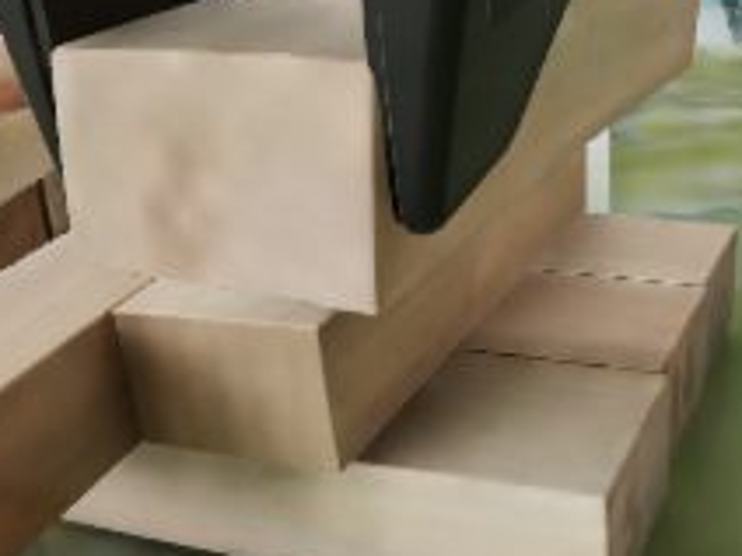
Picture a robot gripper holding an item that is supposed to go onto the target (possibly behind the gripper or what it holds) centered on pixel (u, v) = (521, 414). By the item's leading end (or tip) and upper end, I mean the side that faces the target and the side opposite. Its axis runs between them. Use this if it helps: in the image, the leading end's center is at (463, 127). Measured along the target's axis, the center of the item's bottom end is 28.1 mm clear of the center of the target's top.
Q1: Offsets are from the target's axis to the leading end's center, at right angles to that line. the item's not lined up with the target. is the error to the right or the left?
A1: to the left
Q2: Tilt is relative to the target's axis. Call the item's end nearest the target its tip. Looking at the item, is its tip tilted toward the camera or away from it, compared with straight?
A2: away
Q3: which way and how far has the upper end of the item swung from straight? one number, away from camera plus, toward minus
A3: -2°
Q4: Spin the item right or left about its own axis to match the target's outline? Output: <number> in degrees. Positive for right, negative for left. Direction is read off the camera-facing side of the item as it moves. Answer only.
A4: 1
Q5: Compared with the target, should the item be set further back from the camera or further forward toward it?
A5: Further forward
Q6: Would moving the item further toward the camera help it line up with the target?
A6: Yes
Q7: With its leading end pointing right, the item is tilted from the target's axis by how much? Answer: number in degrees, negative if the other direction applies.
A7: -4
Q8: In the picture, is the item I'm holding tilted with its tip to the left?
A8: Yes
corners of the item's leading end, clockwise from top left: (74, 267), (504, 43), (692, 67), (379, 319)
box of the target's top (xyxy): [351, 347, 675, 503]
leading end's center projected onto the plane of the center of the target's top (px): (479, 400)
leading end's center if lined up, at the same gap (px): (510, 134)
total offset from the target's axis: 5.5 mm
